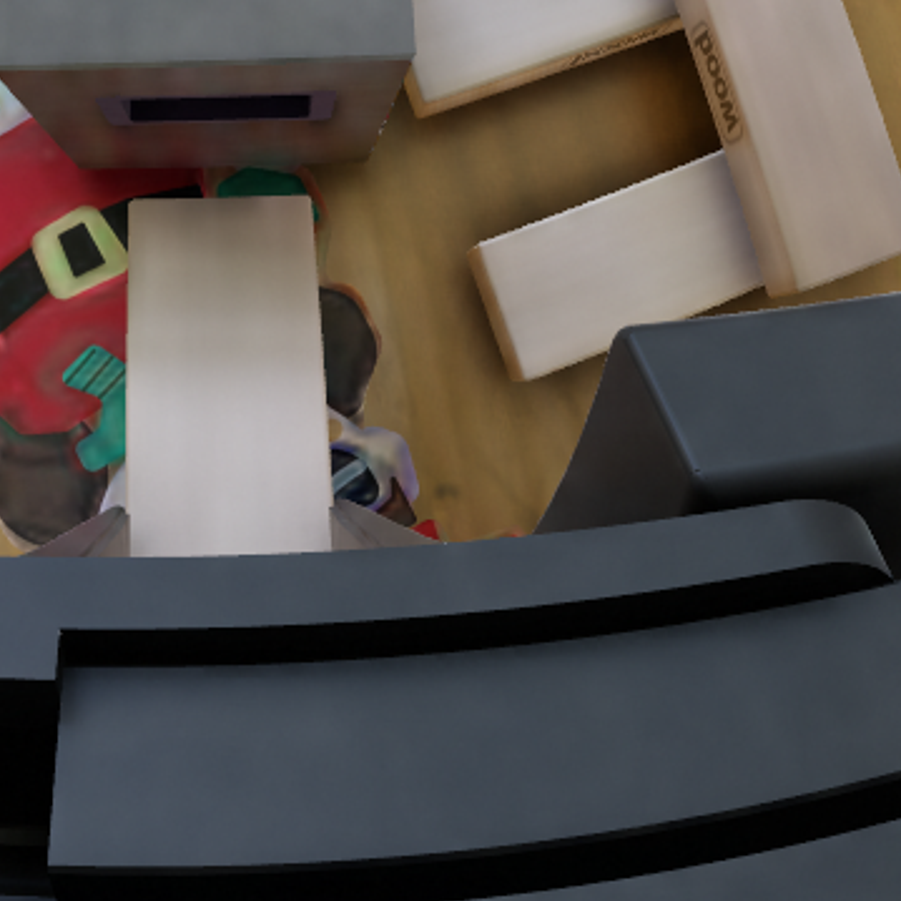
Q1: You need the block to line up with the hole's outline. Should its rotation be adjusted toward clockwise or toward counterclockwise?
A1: It should be adjusted toward counterclockwise.
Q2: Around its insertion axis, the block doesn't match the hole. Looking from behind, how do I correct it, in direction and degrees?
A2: Counter-clockwise by 2°
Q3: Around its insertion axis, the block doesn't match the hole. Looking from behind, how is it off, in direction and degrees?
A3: Clockwise by 2°
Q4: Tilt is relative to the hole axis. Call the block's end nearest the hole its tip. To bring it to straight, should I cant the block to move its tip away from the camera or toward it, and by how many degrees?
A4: Tip toward the camera, 23°
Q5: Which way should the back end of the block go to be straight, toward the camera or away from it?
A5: Away from the camera, by 23°.
